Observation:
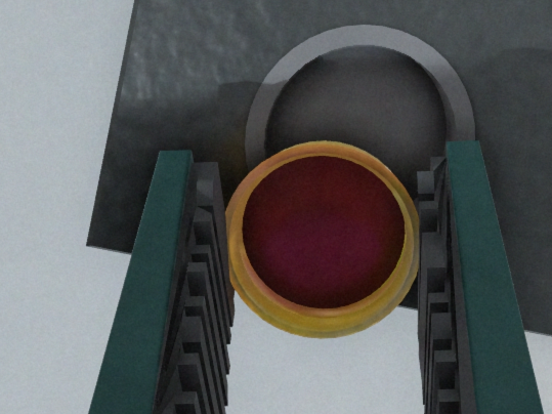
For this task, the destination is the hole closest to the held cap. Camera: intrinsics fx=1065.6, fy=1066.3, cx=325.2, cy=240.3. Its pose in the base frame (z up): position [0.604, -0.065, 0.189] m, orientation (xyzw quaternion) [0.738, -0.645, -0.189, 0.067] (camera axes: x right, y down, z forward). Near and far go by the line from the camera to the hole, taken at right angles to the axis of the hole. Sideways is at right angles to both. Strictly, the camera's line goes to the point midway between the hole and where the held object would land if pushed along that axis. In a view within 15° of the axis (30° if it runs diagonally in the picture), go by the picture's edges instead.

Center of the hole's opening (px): [361, 143]
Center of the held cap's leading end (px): [324, 226]
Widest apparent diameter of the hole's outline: 195 px
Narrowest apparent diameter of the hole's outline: 187 px
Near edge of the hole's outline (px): [313, 58]
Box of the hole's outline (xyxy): [264, 45, 455, 235]
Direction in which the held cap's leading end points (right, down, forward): [0.04, -0.25, 0.97]
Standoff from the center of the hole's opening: 4 mm
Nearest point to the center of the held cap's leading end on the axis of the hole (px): [366, 149]
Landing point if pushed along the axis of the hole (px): [320, 218]
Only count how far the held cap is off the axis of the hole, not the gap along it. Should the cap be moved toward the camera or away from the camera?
toward the camera
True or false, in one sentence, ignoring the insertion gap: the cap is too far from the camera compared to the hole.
True, it is too far from the camera.
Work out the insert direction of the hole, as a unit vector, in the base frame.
[-0.08, 0.31, -0.95]
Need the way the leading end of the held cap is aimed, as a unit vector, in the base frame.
[-0.11, 0.14, -0.98]
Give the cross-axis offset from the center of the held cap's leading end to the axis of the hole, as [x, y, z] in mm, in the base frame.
[11.5, -4.4, -2.5]
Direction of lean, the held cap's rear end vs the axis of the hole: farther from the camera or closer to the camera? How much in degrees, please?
Closer, 7°
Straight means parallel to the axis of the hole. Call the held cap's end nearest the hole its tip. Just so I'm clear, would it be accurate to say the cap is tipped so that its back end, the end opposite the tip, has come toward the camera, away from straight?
Yes
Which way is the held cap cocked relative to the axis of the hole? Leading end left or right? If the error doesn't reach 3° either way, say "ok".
Right
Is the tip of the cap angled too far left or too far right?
Too far right
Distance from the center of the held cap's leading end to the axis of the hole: 13 mm
